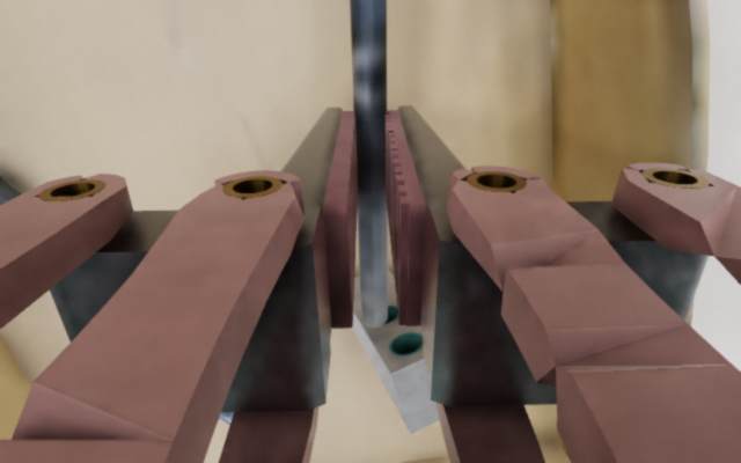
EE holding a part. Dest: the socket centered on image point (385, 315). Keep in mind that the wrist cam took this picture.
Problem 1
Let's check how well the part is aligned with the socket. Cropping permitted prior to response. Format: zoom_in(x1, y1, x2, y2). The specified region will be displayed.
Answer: zoom_in(240, 240, 420, 420)
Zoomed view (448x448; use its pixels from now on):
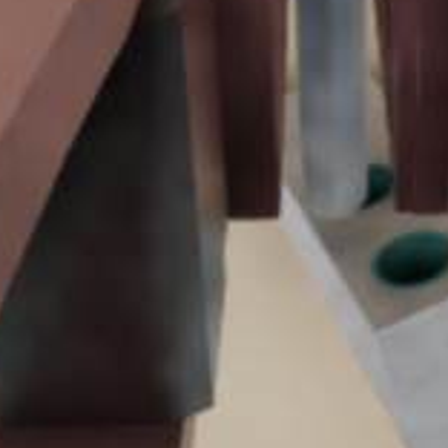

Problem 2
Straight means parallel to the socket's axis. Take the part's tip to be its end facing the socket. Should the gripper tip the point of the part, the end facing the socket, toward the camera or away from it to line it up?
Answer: Toward the camera

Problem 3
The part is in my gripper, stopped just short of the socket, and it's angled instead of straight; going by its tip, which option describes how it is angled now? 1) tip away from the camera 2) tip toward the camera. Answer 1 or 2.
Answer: 1

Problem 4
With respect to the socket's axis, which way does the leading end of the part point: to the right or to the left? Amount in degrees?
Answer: Left, 14°

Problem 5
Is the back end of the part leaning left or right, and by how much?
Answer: Right, 14°

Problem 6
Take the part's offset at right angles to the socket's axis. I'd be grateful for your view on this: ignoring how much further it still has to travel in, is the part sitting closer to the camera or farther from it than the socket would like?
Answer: closer

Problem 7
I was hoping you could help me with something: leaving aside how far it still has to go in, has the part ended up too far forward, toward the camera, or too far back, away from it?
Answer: forward

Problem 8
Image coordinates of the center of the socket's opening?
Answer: [361, 187]

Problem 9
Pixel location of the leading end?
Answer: [334, 201]

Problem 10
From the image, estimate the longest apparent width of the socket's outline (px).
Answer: 69 px

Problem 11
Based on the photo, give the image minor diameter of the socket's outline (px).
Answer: 37 px

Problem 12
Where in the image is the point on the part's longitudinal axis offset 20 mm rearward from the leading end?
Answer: [331, 52]

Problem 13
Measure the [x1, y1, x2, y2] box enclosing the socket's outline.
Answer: [328, 167, 394, 208]

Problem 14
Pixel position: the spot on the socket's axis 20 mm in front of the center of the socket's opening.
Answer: [316, 46]

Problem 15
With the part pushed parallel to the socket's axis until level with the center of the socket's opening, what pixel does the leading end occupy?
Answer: [342, 224]

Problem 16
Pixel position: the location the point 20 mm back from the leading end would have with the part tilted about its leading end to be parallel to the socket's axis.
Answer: [284, 53]

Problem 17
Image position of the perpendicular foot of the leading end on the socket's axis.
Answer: [354, 165]
